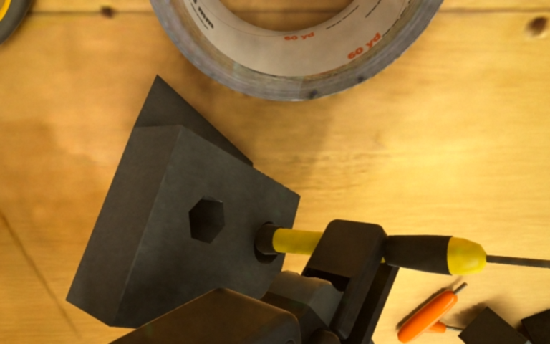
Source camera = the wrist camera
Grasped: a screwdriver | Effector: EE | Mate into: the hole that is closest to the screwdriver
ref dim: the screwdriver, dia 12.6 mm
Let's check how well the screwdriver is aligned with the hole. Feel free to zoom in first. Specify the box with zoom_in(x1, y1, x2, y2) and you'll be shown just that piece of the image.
zoom_in(210, 170, 320, 280)
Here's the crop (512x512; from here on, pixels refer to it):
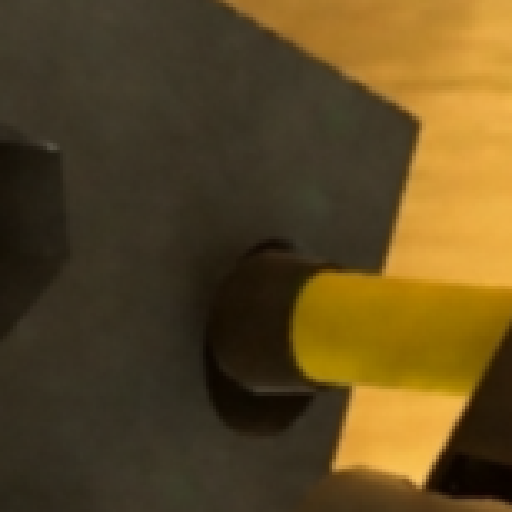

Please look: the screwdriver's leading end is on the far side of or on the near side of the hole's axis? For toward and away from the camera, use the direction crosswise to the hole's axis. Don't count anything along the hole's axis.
near side

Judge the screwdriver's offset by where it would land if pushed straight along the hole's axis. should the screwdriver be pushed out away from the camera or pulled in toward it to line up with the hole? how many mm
pushed out away from the camera, 4.4 mm

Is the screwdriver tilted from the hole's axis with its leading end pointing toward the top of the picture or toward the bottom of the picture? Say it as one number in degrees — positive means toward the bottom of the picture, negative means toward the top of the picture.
5

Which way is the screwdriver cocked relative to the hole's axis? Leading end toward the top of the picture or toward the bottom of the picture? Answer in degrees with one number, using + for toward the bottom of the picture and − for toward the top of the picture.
5
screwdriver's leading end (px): (249, 319)
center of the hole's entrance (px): (271, 338)
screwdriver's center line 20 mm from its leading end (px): (428, 335)
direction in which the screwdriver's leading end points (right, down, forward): [-0.78, 0.04, 0.63]
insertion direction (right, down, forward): [-0.77, -0.04, 0.64]
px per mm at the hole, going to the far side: 6.8

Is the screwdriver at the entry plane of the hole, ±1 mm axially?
yes
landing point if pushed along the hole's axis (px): (244, 318)
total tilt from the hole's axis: 5°
